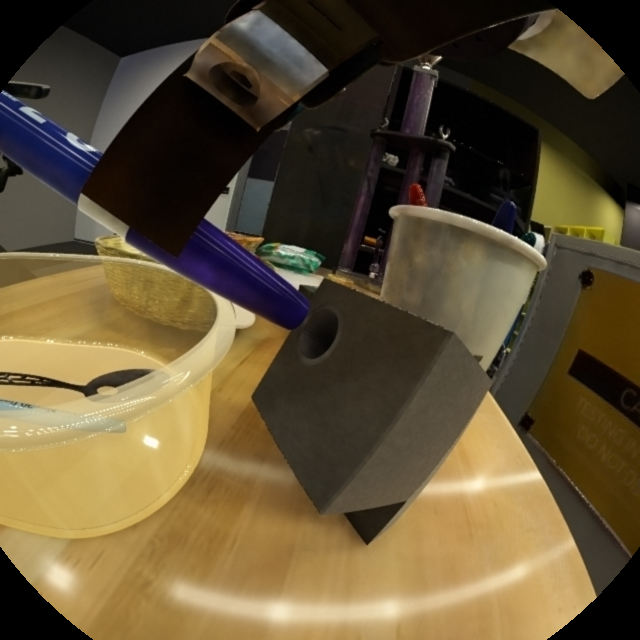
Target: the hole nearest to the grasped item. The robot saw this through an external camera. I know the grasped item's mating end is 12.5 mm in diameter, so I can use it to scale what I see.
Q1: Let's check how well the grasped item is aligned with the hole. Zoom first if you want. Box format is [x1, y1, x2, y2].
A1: [190, 200, 440, 450]
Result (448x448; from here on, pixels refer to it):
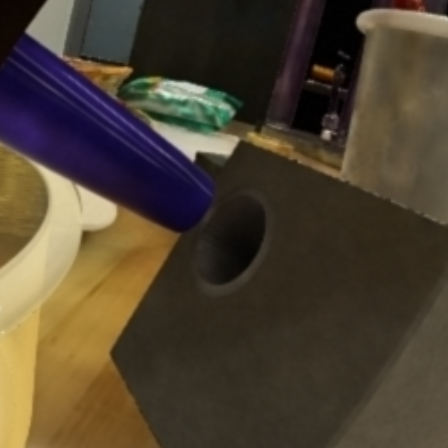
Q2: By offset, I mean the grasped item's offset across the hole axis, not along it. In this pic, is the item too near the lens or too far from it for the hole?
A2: Too near
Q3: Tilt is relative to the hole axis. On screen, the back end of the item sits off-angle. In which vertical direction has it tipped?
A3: Up
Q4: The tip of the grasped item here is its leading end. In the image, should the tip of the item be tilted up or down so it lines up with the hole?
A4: up
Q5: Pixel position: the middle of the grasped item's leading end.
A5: (190, 203)
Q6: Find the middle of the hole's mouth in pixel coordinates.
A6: (228, 239)
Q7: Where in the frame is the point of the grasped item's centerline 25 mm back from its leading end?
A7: (42, 108)
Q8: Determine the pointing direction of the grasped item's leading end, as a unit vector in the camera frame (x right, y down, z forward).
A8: [0.66, 0.44, 0.61]
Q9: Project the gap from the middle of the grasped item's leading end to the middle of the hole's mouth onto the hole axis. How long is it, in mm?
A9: 11.5 mm
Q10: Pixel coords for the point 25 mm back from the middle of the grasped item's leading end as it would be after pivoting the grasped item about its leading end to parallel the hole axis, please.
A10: (37, 114)
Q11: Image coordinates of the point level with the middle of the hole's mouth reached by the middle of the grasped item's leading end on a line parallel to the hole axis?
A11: (245, 234)
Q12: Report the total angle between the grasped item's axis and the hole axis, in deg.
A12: 3°
